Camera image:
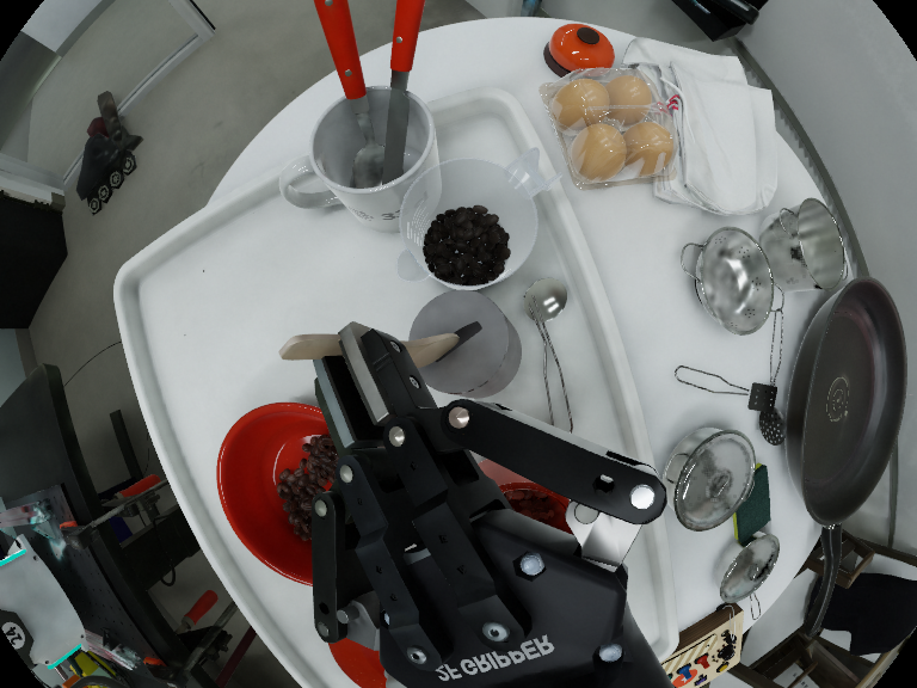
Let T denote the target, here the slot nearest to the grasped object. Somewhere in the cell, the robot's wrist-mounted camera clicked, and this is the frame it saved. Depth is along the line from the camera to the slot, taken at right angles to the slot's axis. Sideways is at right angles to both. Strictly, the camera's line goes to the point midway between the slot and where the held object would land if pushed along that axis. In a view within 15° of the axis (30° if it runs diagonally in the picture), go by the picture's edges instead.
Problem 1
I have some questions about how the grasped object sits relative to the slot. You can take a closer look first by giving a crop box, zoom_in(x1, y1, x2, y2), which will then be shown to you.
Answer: zoom_in(360, 270, 500, 410)
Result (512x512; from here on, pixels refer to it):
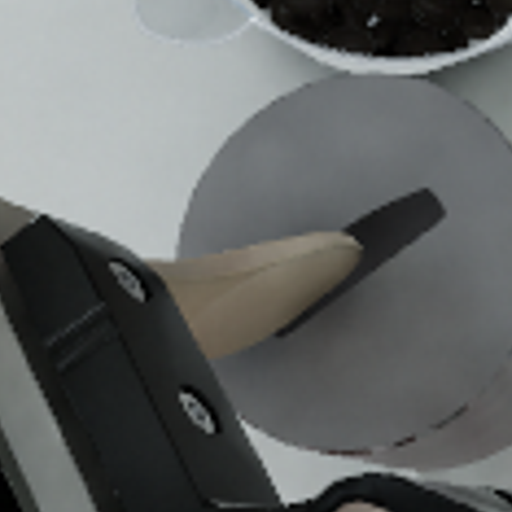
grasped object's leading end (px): (313, 296)
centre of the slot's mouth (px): (348, 257)
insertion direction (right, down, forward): [0.33, 0.20, 0.92]
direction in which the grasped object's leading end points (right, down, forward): [0.34, 0.03, 0.94]
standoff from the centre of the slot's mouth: 0.8 mm
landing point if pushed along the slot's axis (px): (314, 297)
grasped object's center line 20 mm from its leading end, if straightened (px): (264, 272)
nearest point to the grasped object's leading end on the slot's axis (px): (347, 256)
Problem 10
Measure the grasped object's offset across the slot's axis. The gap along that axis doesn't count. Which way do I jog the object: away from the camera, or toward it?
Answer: toward
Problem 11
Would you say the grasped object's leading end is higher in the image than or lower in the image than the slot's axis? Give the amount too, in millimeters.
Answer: 8.4 mm lower
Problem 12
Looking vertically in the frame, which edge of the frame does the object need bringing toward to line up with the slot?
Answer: The top edge
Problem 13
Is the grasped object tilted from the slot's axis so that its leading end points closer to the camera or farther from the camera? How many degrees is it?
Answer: 4.6° farther
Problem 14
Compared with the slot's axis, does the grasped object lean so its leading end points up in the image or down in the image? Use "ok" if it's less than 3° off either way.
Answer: up
